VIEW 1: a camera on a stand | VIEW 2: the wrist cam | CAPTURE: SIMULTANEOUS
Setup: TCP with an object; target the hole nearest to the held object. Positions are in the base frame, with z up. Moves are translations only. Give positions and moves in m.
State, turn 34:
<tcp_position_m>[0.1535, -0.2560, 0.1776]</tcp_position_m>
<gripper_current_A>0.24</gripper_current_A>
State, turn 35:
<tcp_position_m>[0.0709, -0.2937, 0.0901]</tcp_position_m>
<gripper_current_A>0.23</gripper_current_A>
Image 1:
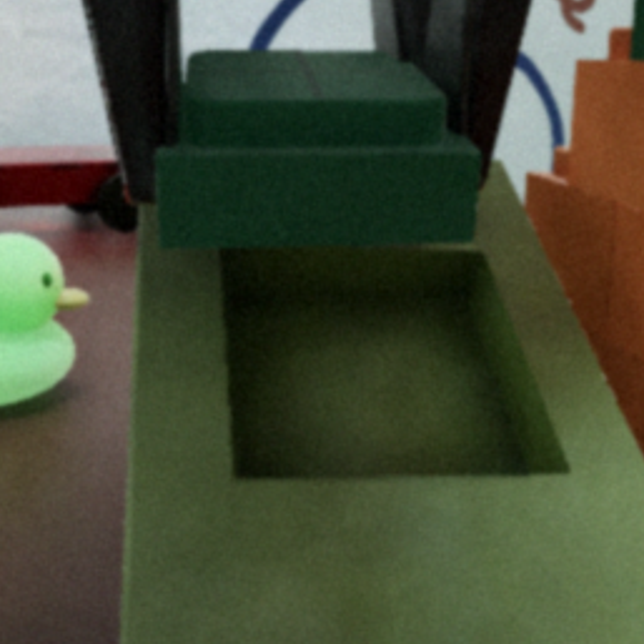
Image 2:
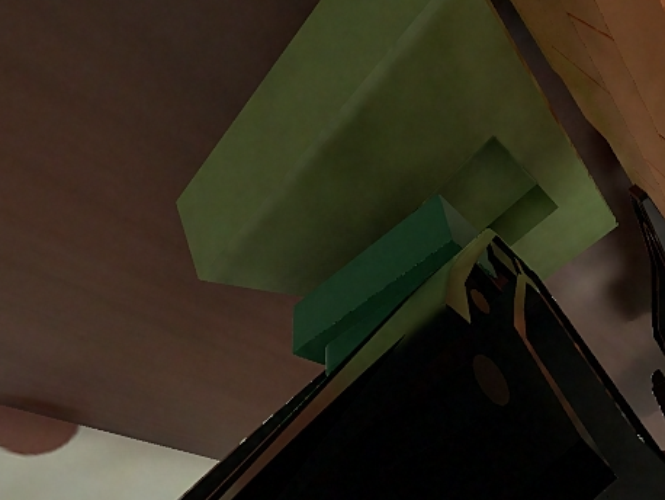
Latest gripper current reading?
0.23 A
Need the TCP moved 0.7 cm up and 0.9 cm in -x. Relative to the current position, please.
[-0.0090, 0.0000, 0.0070]
